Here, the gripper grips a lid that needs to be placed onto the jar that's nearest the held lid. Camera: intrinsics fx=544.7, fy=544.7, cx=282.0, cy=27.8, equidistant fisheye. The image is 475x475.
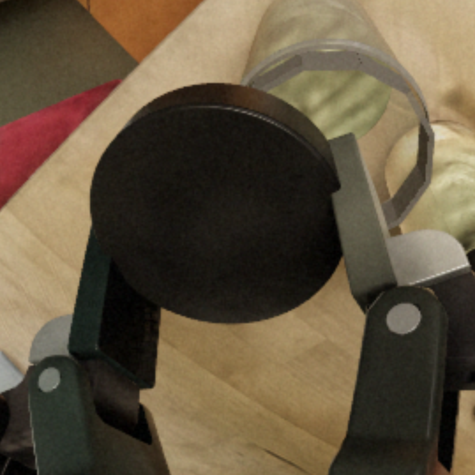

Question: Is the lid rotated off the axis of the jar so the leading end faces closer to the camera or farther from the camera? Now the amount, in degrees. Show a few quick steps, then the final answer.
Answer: If it were straight, the lid would be seen about 32° from end-on
It's seen about 30° from end-on
Its tail end leans 32 - 30 = 2° closer to the camera, so its leading end points farther from the camera
=> farther, 2°
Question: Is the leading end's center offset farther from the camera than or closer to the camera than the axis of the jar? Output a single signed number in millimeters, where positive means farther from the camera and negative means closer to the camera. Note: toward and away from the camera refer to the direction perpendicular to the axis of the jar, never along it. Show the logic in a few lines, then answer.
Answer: Leading end at [223, 197], jar at [331, 163]
Gap along the axis ≈ 2.4 mm
Pushed straight on, it lands at [224, 191]
Its miss has a component of 35.7 px farther from the camera
Scale that way ≈ 4.15 px/mm
Offset = 35.7 / 4.15 = 8.6 mm
=> 8.6
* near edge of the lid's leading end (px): [227, 82]
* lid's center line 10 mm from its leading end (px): [216, 221]
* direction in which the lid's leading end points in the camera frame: [0.04, -0.20, 0.98]
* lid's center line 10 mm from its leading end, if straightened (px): [216, 222]
